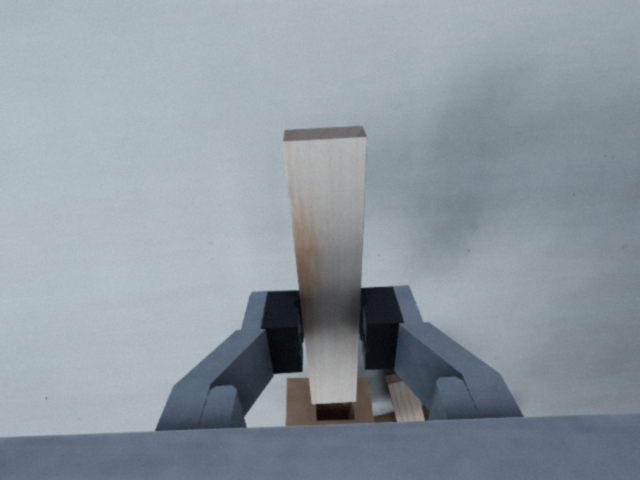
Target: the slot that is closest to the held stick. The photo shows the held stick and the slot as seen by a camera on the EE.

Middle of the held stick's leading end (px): [333, 394]
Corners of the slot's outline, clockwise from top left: [316, 402], [353, 401], [354, 419], [316, 420]
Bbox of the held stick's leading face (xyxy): [311, 384, 356, 404]
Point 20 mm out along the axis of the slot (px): [339, 395]
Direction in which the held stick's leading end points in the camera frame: [0.04, 0.80, 0.60]
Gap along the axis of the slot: 37 mm
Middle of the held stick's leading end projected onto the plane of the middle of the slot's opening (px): [325, 423]

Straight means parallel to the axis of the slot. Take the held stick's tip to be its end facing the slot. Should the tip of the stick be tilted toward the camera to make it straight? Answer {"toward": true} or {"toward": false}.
{"toward": false}

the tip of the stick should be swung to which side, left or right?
left

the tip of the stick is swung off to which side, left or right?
right

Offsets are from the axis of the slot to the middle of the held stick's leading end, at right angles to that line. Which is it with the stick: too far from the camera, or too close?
Too close to the camera, 7 mm.

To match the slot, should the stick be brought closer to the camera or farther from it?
Farther
